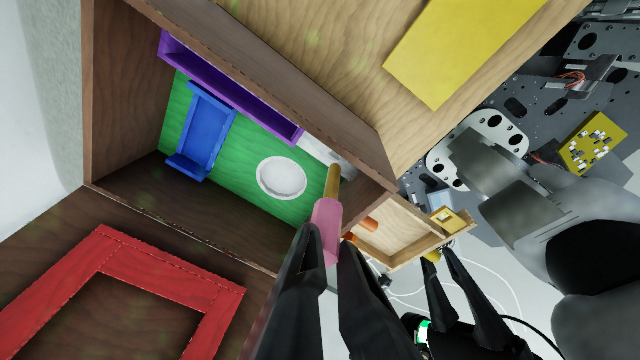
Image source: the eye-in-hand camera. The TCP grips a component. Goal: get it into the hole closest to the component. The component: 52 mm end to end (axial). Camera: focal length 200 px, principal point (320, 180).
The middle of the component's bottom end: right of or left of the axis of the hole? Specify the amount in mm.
Left, 1 mm

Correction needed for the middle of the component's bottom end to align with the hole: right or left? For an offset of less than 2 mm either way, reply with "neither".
neither

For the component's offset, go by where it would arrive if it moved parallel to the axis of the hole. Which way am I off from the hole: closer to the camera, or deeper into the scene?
Closer to the camera.

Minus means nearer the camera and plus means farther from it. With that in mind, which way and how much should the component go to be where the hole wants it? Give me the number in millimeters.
+2 mm

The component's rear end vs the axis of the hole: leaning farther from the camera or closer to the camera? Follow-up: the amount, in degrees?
Farther, 8°

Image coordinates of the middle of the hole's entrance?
(337, 152)

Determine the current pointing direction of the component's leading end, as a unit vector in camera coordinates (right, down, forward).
[0.15, -0.64, 0.75]

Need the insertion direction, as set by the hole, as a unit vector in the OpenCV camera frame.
[0.11, -0.54, 0.83]

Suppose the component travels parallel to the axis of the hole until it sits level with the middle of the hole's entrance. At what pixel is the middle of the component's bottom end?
(336, 148)
